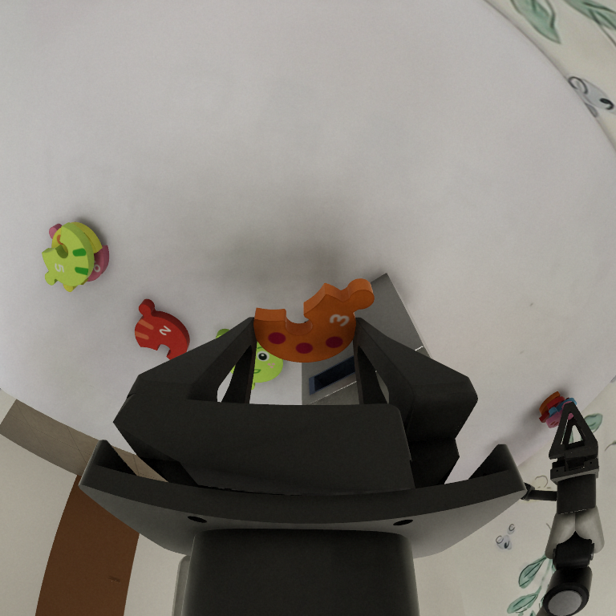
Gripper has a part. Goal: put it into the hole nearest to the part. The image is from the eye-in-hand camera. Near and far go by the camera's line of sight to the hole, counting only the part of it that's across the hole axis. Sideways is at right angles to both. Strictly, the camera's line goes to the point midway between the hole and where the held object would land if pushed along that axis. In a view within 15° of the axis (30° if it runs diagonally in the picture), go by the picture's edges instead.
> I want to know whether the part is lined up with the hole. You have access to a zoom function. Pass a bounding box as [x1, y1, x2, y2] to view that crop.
[230, 240, 400, 410]
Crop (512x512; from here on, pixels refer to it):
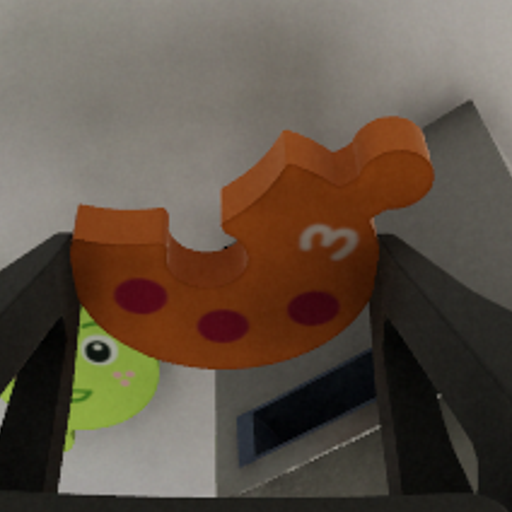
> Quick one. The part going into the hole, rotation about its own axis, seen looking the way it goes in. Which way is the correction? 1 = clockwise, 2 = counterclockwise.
2
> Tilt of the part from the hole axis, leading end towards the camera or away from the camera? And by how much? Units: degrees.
6° away
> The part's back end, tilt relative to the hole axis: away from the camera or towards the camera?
towards
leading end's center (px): (305, 335)
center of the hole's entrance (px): (353, 384)
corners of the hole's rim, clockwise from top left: (252, 412), (452, 306), (466, 349), (255, 456)
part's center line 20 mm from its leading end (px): (240, 272)
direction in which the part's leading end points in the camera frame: [0.58, 0.60, 0.56]
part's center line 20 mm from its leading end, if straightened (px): (240, 263)
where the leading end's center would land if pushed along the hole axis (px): (352, 385)
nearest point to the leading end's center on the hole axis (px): (306, 333)
